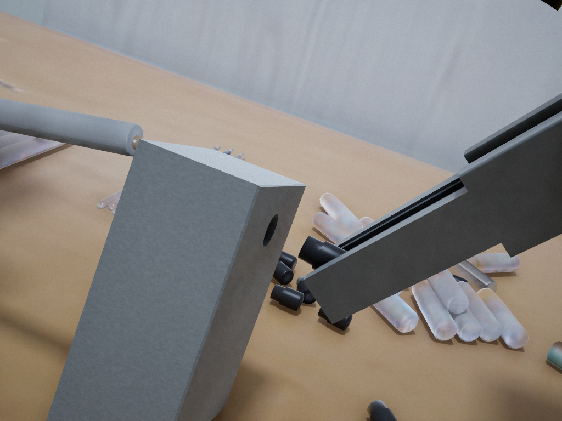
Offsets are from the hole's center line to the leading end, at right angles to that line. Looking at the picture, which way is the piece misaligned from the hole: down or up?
Down
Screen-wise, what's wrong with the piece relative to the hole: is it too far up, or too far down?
It's too far down on the screen.
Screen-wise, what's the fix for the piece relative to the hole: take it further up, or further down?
Take it further up on the screen.
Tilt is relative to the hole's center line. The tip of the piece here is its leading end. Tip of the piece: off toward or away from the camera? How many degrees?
Toward, 3.0°
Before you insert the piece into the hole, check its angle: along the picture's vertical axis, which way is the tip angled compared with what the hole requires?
Up
